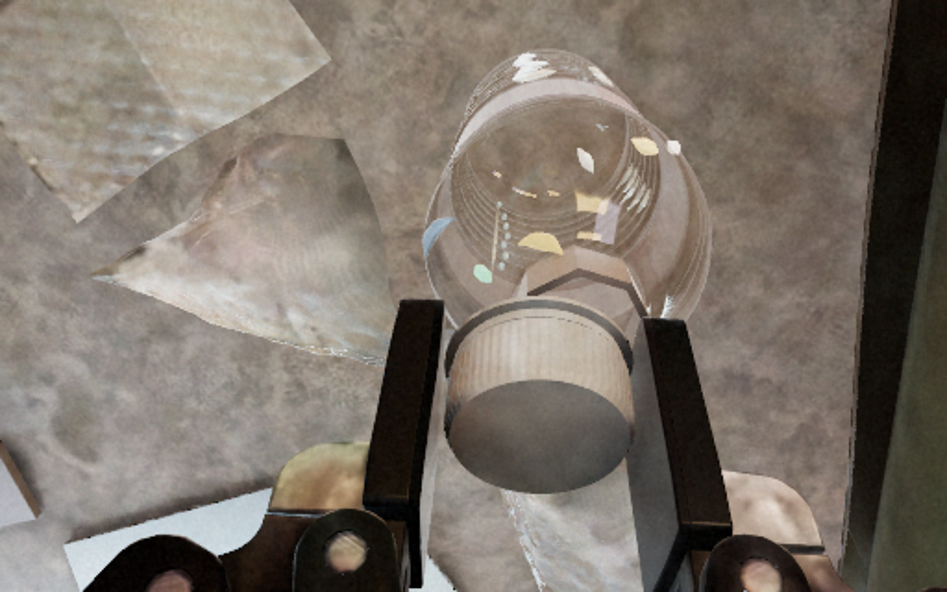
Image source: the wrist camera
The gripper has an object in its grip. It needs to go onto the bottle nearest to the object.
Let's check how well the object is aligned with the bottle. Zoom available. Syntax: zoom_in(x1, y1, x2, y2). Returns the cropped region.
zoom_in(340, 140, 740, 540)
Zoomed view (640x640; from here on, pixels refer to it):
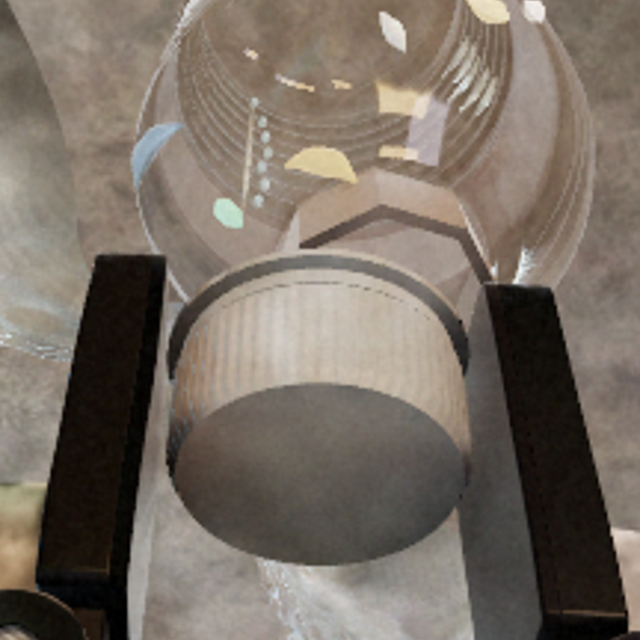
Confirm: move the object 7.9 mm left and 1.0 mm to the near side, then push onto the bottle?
Not yet. That move goes the wrong way. Swing the object's rear end 3 deg right and 18 deg to the near side, pivoting on its leading end. Move the object 7.9 mm right and 1.0 mm to the near side. Then slide it straight on.
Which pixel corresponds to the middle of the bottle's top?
(387, 312)
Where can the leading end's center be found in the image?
(316, 359)
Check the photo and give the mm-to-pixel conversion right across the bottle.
9.5
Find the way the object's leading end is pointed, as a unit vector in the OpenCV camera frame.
[0.05, -0.65, 0.75]
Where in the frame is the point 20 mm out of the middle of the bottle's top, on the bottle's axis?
(405, 405)
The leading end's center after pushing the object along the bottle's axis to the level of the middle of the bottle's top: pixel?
(315, 328)
